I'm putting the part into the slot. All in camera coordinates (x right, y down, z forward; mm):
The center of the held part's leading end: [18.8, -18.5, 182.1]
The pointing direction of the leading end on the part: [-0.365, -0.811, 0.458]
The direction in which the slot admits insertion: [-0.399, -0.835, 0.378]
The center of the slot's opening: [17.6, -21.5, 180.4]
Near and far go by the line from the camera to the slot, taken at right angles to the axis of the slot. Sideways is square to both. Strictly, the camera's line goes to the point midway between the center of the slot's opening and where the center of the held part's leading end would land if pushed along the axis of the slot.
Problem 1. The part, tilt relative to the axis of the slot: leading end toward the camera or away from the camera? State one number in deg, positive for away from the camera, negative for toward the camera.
5
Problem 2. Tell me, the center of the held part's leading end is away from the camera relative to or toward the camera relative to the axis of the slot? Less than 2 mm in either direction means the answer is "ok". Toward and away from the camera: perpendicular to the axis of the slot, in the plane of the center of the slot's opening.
Away
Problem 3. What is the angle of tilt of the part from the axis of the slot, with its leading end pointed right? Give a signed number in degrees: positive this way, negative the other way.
0
